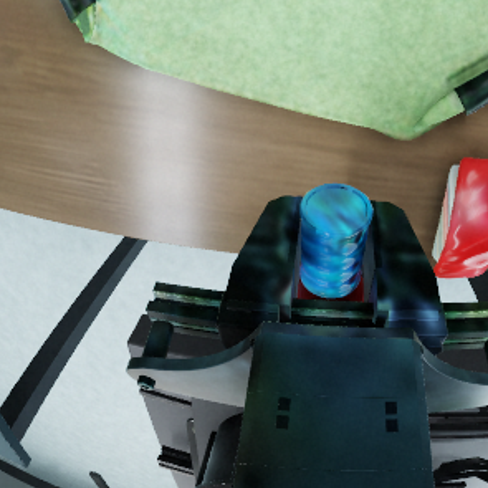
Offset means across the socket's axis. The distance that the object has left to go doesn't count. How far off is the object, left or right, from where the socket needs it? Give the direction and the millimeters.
1.9 mm left
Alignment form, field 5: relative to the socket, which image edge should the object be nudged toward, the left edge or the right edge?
Right edge
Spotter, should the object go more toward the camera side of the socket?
Yes
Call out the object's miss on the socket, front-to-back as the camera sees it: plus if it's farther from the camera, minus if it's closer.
+6.8 mm
